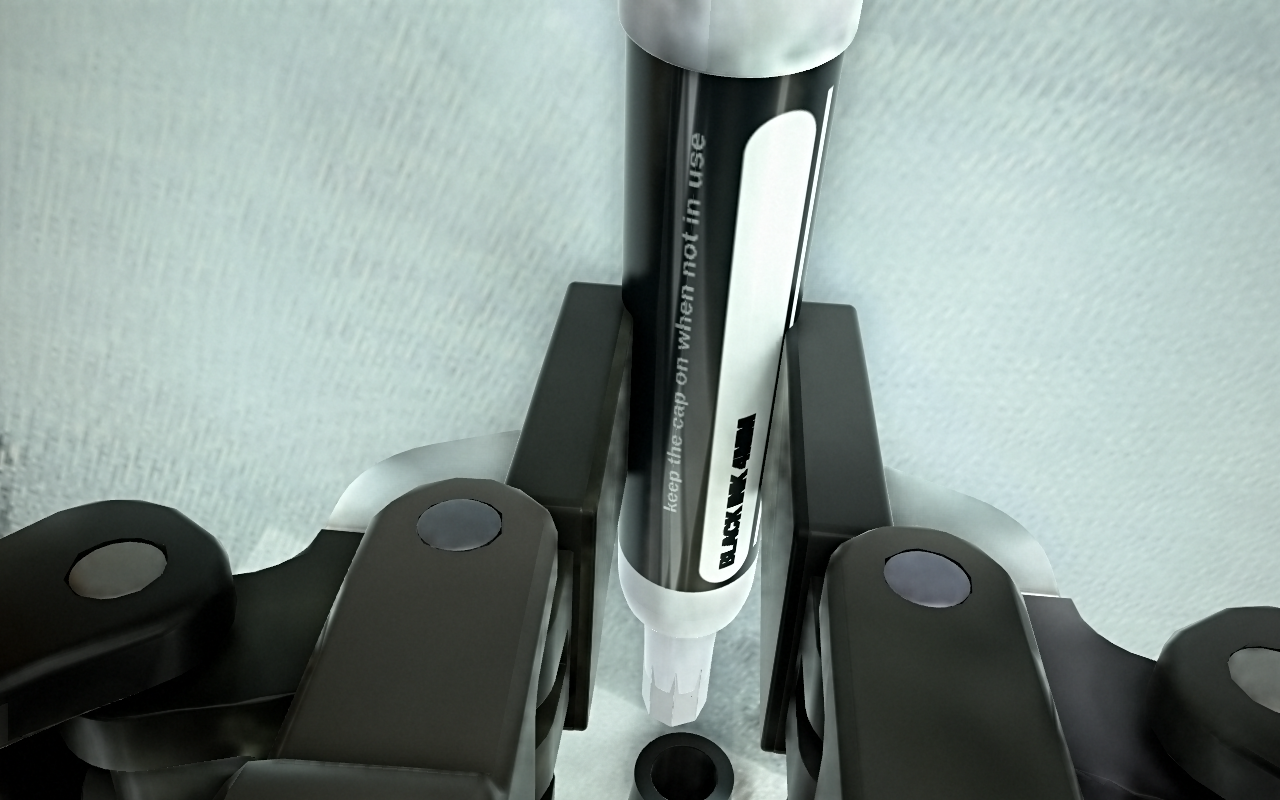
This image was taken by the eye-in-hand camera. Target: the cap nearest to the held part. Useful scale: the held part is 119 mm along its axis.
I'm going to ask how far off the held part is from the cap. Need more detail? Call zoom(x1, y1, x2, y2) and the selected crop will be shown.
zoom(500, 440, 860, 800)
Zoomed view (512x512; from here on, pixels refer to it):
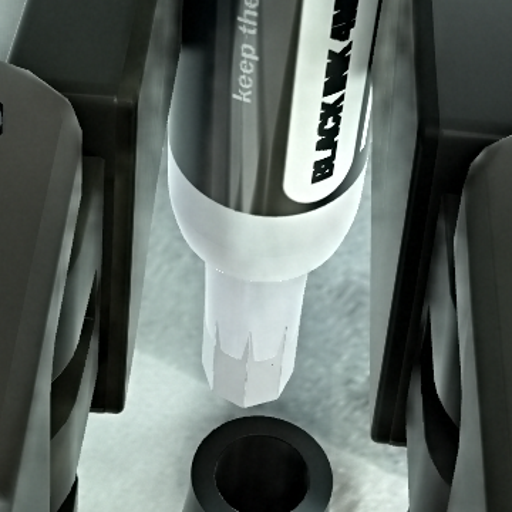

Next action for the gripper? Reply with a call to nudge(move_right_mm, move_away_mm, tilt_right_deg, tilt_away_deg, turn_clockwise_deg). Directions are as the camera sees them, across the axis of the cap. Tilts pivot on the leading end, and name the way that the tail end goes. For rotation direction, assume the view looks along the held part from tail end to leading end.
nudge(2.8, 1.1, 0, 9, 0)
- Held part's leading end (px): x=247, y=365
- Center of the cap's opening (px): x=262, y=475
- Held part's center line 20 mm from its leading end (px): x=257, y=255
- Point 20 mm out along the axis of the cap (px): x=276, y=355
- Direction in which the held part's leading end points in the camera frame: [-0.02, 0.69, 0.72]
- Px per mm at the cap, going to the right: 9.4
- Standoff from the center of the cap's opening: 19 mm
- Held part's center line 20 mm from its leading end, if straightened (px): x=262, y=227
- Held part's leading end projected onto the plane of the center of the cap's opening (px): x=235, y=480
